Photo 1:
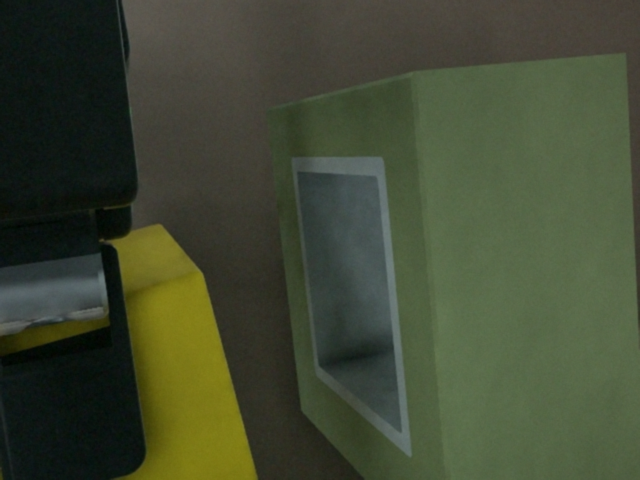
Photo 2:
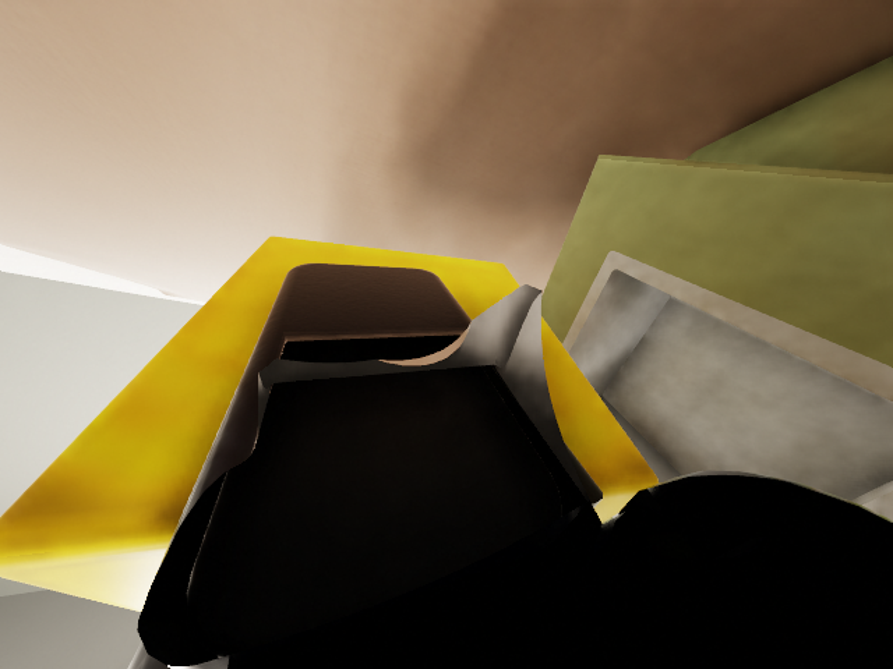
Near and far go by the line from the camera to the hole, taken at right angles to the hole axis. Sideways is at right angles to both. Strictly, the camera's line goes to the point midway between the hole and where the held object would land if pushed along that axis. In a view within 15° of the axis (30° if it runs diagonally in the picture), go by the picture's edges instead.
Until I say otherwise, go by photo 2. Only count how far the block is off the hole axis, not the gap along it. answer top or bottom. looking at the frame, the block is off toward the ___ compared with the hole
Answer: top
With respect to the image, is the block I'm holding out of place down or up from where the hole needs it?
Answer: up
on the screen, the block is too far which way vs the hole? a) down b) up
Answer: b
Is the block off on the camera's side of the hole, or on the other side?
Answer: the other side
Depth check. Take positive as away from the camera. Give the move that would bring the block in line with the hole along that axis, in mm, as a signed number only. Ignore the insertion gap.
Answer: -6.8
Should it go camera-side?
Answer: Yes.
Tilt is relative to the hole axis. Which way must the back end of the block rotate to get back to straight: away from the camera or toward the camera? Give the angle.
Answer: Toward the camera, 4.2°
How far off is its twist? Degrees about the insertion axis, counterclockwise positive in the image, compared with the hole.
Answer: -5.2
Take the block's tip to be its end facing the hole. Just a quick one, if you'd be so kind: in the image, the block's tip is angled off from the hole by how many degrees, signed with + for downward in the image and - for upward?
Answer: +6.6°
